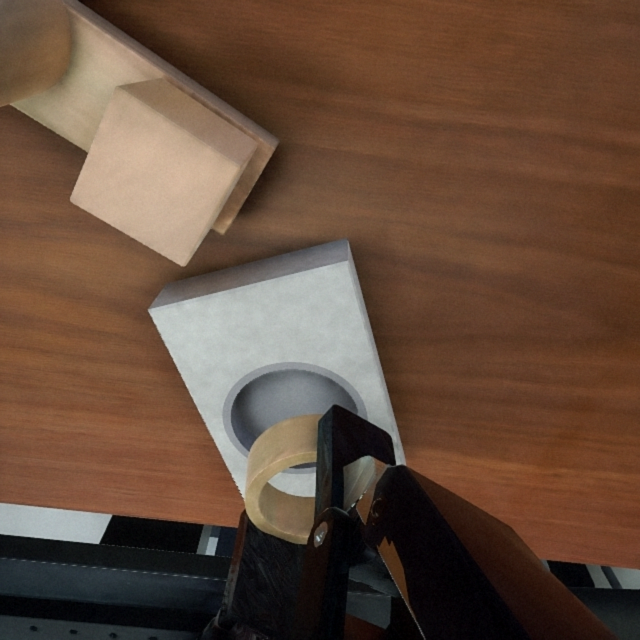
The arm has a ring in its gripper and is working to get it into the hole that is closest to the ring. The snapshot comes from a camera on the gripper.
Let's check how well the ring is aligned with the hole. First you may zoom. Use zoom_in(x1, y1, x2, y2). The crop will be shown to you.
zoom_in(100, 250, 420, 570)
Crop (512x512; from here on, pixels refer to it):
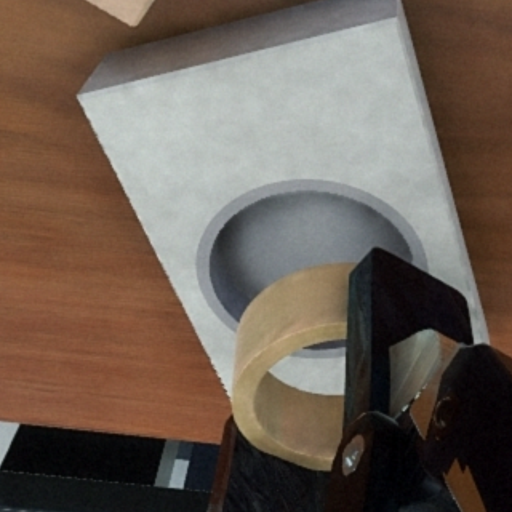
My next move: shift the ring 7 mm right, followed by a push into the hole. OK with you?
No. That move goes the wrong way. Tilt the ring's tail end 6° left, pivoting on its leading end. Shift the ring 7 mm left. Then slide it straight in.
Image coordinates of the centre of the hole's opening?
x=311, y=275
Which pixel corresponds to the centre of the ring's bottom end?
x=340, y=337
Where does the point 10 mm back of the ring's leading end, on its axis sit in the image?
x=343, y=379
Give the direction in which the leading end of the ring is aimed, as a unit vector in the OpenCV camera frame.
[-0.07, -0.52, 0.85]
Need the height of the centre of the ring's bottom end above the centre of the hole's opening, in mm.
19 mm
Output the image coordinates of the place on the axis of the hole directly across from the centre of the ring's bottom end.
x=304, y=338
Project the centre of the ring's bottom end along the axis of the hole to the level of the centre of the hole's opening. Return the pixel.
x=344, y=274
